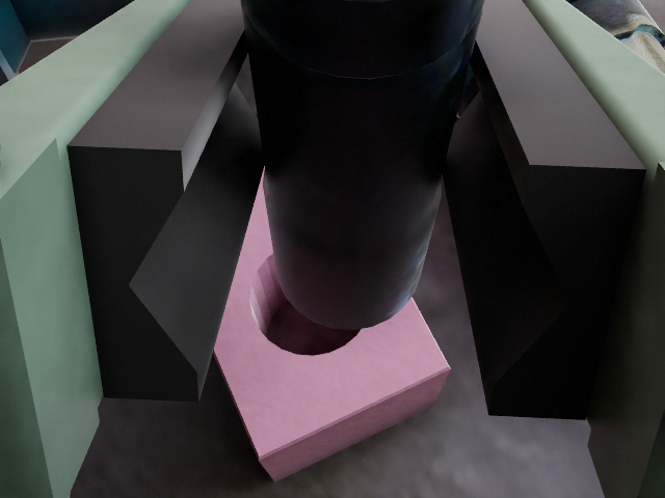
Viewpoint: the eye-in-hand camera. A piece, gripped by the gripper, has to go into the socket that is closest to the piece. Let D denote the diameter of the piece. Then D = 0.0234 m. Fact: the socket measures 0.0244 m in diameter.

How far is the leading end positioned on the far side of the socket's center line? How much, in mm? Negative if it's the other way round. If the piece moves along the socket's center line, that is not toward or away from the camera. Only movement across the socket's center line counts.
-5.7
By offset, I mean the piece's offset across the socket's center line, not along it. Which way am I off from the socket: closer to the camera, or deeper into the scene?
Closer to the camera.
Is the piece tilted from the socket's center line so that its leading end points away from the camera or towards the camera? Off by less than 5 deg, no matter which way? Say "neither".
neither
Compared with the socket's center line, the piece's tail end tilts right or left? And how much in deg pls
right, 1 deg
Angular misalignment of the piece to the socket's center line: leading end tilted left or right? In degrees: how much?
left, 1 deg
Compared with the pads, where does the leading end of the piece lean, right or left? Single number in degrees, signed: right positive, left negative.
0
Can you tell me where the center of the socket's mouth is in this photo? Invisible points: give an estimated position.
(310, 296)
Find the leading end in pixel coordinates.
(348, 264)
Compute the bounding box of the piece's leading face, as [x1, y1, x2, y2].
[275, 200, 420, 333]
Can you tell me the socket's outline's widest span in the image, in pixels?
122 px
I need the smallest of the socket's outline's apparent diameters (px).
115 px
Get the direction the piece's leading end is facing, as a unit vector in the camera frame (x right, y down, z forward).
[0.00, 0.42, 0.91]
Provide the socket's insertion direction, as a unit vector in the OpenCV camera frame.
[0.02, 0.38, 0.92]
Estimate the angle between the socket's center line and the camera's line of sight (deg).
19 deg
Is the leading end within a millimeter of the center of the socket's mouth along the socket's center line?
no
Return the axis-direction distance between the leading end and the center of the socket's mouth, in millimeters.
30.7 mm
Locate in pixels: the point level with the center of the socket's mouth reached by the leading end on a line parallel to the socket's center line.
(348, 320)
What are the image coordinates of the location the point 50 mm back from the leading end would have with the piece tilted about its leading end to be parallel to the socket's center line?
(347, 91)
